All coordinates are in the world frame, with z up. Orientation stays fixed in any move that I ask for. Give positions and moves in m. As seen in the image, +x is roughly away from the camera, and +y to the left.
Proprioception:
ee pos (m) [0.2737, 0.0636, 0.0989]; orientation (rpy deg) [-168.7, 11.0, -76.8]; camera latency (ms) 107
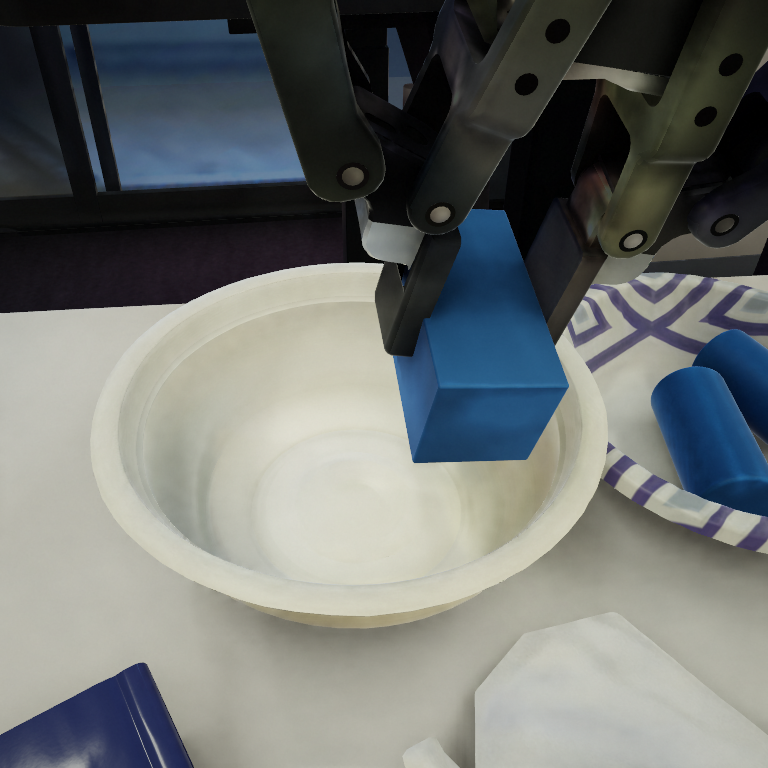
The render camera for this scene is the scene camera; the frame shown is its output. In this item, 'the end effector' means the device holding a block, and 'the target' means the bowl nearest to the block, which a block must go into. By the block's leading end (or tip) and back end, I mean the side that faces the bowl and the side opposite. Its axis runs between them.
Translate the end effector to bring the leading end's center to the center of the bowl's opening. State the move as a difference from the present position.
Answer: [0.0172, 0.0275, -0.0255]
